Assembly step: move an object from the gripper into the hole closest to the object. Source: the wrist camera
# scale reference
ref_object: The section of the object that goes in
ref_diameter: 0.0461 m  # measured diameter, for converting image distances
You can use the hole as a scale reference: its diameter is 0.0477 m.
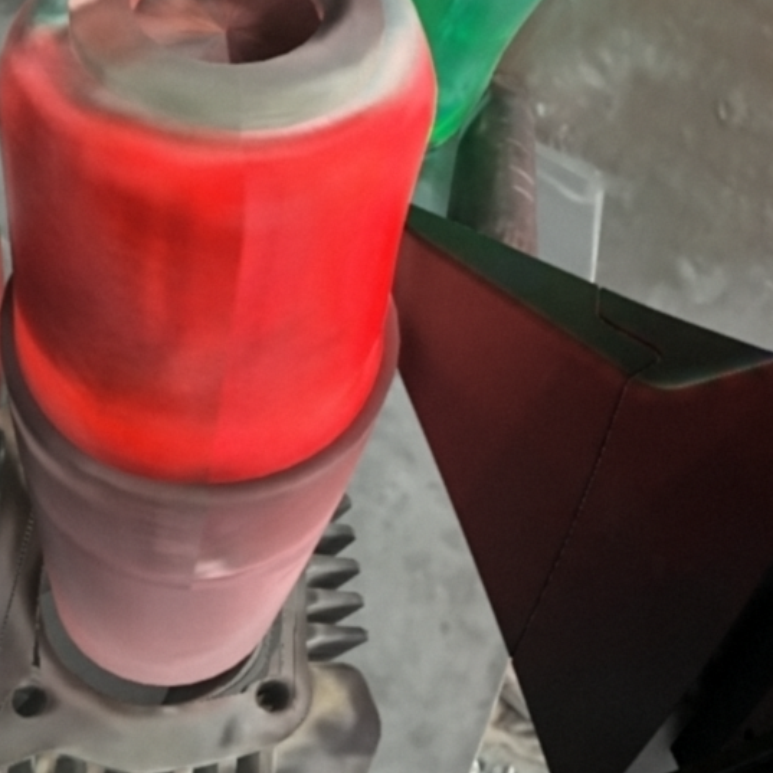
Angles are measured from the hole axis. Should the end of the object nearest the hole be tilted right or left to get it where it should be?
left
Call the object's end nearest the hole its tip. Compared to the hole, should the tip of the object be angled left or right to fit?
Left.
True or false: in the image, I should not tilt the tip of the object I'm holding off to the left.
False
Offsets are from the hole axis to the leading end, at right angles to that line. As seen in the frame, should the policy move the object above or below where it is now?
Below
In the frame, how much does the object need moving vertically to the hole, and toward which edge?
2.1 mm, toward the bottom edge
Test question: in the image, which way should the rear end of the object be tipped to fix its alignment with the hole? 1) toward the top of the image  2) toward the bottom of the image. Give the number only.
2
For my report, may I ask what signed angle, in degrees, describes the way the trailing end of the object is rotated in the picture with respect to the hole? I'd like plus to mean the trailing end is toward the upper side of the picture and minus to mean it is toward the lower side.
+2°
